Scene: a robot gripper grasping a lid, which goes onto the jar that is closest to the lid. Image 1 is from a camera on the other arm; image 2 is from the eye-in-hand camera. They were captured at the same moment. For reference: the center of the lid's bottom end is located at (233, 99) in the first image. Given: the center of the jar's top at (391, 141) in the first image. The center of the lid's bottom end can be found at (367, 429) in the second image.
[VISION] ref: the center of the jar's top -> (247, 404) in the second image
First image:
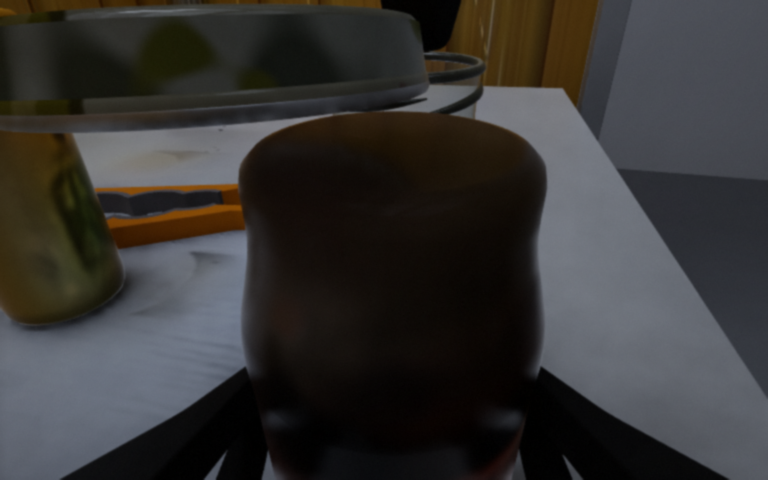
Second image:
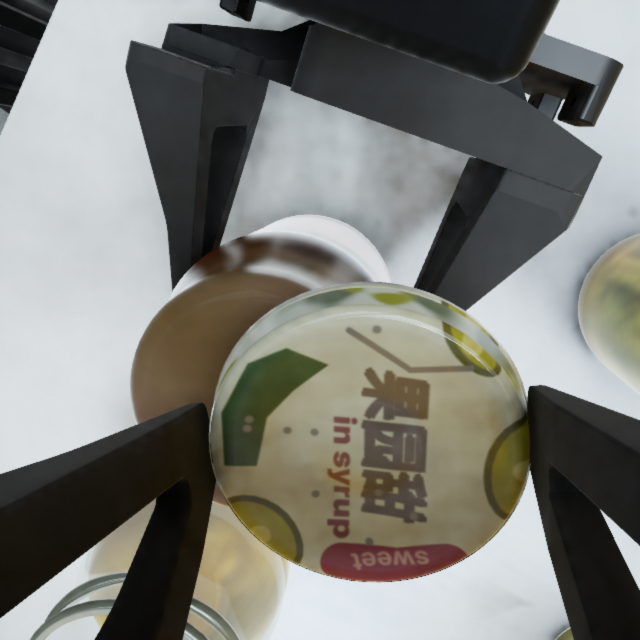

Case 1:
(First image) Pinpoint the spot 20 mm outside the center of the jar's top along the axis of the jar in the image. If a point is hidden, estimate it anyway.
(390, 11)
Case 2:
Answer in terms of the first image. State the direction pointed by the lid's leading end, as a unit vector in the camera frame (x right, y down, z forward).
[0.04, 0.92, 0.40]
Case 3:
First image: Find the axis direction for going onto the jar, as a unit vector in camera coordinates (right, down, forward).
[0.02, 0.86, 0.50]
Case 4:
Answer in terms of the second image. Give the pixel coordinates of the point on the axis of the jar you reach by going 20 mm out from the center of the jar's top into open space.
(223, 446)
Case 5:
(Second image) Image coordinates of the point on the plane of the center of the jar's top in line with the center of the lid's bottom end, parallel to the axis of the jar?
(368, 411)
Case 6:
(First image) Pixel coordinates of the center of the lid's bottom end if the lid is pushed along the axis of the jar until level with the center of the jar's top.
(243, 157)
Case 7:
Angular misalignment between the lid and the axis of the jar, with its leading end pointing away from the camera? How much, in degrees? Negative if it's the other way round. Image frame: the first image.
-7
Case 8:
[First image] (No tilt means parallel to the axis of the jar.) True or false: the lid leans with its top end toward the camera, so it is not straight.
False
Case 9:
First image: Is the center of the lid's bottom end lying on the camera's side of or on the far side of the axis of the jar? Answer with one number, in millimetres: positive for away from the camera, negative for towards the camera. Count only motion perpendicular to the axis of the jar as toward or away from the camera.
-3
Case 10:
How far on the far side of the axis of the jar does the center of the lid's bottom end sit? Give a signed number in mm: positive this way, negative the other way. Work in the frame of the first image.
-3
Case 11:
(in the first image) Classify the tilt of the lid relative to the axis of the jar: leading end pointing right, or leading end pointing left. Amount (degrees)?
1 deg right
